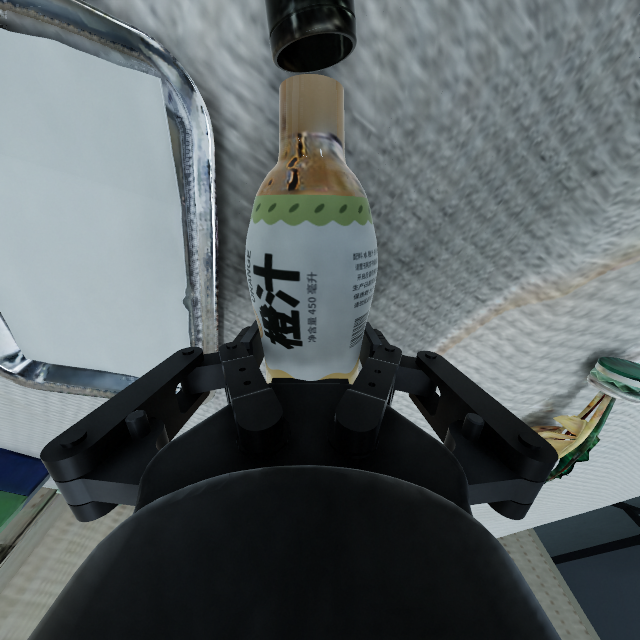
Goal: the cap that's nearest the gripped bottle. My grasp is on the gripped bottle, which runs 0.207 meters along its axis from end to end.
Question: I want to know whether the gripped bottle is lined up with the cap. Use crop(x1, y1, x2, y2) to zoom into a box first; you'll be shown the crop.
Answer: crop(140, 0, 490, 350)
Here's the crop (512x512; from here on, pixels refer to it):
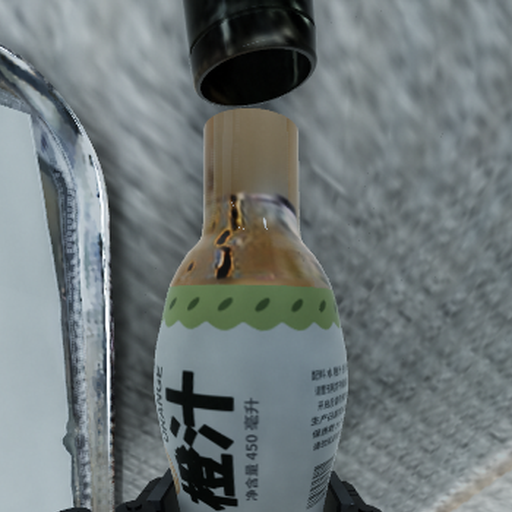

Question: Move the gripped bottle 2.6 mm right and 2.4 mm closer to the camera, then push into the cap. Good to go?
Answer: No. Swing the gripped bottle's rear end 9° right and 7° farther from the camera, pivoting on its leading end. Then make that move, and slide it straight in.
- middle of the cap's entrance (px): (255, 80)
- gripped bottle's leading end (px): (251, 133)
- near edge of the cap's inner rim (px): (252, 50)
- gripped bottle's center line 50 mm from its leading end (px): (251, 328)
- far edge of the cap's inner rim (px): (257, 103)
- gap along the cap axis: 8.9 mm
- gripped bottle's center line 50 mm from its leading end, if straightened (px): (273, 325)
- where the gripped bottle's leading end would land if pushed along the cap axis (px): (246, 87)
